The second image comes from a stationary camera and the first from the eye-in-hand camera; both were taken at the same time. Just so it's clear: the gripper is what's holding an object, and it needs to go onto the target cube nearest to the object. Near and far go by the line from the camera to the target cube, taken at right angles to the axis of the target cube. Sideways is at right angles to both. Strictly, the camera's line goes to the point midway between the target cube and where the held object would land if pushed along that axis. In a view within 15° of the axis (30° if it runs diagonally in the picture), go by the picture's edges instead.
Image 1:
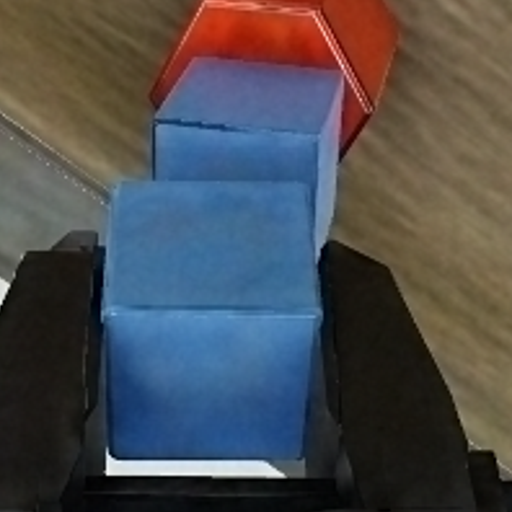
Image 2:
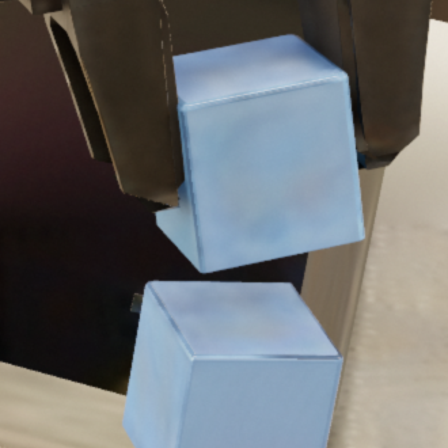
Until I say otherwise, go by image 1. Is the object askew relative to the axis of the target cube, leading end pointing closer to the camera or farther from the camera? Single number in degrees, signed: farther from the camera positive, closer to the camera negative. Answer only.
-3
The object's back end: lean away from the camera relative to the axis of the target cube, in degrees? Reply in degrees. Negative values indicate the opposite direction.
3
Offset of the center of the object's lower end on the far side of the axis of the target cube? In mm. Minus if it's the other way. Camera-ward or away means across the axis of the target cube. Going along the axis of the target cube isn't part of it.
0.4
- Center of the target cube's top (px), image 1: [231, 208]
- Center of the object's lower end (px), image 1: [208, 258]
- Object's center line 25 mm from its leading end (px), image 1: [209, 369]
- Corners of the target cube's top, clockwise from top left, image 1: [148, 115], [321, 135], [310, 297], [149, 275]
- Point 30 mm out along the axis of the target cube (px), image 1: [187, 301]
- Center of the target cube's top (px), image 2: [244, 317]
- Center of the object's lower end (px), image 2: [259, 231]
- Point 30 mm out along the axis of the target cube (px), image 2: [273, 159]
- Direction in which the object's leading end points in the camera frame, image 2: [0.11, 0.94, 0.32]
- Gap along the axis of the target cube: 16.3 mm
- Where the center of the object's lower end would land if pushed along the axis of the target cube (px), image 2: [243, 316]
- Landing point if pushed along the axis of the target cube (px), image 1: [230, 211]
